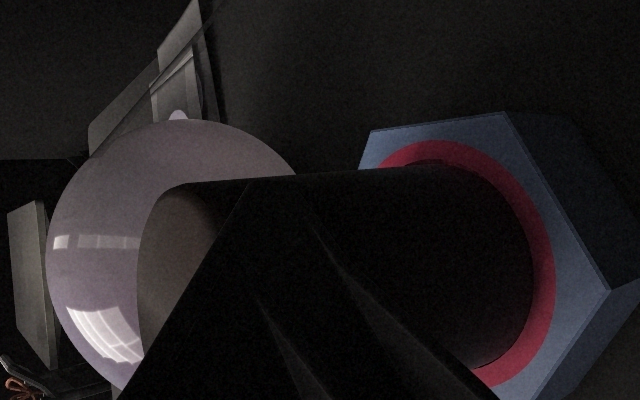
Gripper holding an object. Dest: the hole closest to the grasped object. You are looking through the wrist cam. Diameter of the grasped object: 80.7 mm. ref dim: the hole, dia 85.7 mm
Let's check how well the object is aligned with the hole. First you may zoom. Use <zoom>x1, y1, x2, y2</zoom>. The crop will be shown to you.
<zoom>260, 20, 640, 400</zoom>
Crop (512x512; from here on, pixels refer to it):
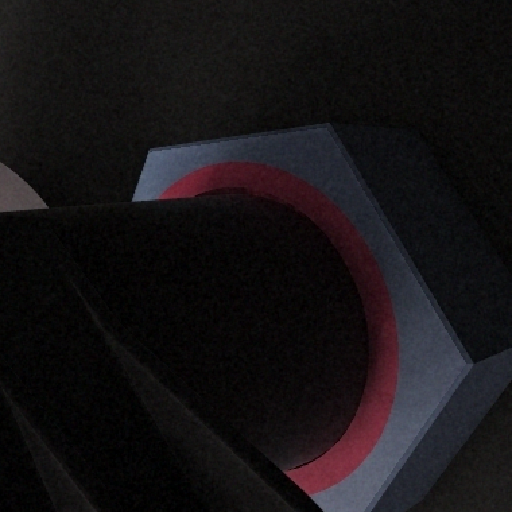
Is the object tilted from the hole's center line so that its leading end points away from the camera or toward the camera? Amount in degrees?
away, 1°
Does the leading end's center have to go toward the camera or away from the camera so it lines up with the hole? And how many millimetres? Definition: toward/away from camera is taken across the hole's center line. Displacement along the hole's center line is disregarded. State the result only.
away, 3.8 mm
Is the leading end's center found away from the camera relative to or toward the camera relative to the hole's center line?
toward
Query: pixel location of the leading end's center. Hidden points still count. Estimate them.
(238, 329)
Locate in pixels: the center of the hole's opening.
(232, 328)
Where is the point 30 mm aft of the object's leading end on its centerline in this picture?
(169, 344)
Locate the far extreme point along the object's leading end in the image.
(148, 350)
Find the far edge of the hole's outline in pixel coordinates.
(141, 349)
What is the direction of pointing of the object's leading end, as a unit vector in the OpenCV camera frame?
[0.78, -0.05, 0.62]
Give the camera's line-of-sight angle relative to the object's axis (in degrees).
39°
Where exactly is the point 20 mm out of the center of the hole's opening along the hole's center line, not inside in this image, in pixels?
(186, 338)
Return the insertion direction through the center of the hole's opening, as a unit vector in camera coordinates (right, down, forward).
[0.79, -0.07, 0.61]
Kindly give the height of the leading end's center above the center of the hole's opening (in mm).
1.7 mm
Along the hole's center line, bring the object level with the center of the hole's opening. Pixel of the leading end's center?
(242, 328)
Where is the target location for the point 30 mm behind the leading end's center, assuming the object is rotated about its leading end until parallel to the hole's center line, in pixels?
(168, 346)
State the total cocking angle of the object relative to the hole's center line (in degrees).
1°
